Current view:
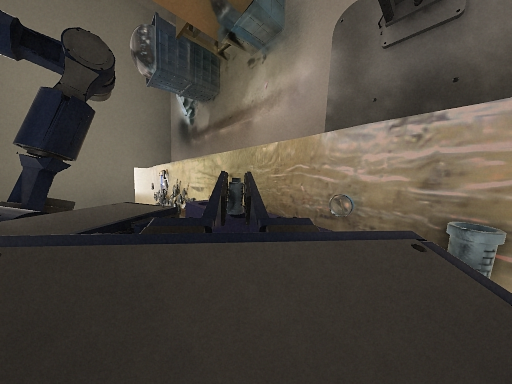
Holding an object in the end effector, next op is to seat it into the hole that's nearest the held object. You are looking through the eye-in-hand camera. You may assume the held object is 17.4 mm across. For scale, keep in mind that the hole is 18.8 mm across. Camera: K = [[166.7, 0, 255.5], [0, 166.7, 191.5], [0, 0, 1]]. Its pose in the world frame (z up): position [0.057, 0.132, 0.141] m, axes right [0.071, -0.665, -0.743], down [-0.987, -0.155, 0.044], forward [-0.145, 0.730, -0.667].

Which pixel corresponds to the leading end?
(234, 211)

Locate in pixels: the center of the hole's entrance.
(239, 215)

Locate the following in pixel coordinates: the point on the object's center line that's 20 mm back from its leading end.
(235, 191)

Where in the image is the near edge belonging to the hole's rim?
(239, 218)

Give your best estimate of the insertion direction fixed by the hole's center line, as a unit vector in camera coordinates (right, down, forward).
[-0.07, 0.99, 0.14]

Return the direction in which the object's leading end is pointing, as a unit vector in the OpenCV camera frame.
[-0.08, 0.98, 0.18]

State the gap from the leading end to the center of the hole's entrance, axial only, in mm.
2.7

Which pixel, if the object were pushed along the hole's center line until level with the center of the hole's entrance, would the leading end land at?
(234, 214)

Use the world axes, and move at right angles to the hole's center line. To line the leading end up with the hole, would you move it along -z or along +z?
-z

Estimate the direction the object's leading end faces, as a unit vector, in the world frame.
[-1.00, 0.03, -0.02]

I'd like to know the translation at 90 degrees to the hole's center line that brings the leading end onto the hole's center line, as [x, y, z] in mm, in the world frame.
[0.0, -4.4, -3.0]

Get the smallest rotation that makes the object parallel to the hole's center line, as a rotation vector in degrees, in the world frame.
[0, 1, 2]

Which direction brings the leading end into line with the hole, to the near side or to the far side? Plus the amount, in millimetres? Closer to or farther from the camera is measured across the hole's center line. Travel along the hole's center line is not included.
Hard to tell from this view: somewhere between 11.0 mm to the near side and 3.0 mm to the far side. I'd look again from closer, or from another side.

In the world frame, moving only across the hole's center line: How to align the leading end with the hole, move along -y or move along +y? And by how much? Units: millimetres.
4.4 mm -y

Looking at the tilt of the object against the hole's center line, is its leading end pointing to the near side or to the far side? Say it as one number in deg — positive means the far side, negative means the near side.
+2
